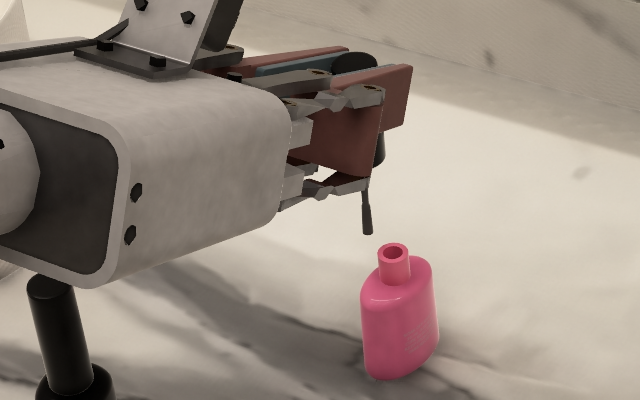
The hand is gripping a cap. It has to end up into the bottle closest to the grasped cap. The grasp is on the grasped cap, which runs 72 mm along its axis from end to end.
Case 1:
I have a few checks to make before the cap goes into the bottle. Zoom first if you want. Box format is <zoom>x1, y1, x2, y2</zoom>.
<zoom>320, 190, 420, 290</zoom>
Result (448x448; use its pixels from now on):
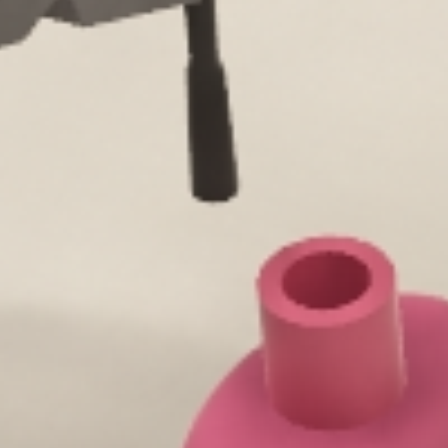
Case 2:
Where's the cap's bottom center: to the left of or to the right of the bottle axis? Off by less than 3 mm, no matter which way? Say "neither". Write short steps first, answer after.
Bottom at [215, 187], bottle at [326, 280]
Gap along the axis ≈ 7.7 mm
Pushed straight in, it lands at [222, 261]
Its miss has a component of 100.8 px left
Scale that way ≈ 12.57 px/mm
Offset = 100.8 / 12.57 = 8.0 mm
So: Left
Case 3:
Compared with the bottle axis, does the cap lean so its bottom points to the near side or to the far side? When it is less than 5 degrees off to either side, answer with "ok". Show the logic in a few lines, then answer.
Bottom at [215, 187]
10 mm back along its center line: [206, 88]
If it were straight, that would be at [204, 89]
The difference has a component of 1.0 px to the far side
At about 7.98 px/mm, that's 1.0 / 7.98 = 0.1 mm
Its upper end leans asin(0.1 / 10) = 1° that way, so its bottom points to the near side
So: ok
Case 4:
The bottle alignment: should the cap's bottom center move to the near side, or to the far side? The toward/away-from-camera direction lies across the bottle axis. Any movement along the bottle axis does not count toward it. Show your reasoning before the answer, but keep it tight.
Bottom at [215, 187], bottle at [326, 280]
Gap along the axis ≈ 7.7 mm
Pushed straight in, it lands at [222, 261]
Its miss has a component of 28.9 px to the far side
Scale that way ≈ 8.08 px/mm
Offset = 28.9 / 8.08 = 3.6 mm
So: Near side
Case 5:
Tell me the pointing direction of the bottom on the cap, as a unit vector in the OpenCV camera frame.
[0.08, 0.79, 0.61]
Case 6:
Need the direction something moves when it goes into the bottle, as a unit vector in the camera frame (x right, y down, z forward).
[0.10, 0.78, 0.62]
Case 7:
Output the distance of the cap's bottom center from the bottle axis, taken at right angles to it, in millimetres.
8.8 mm
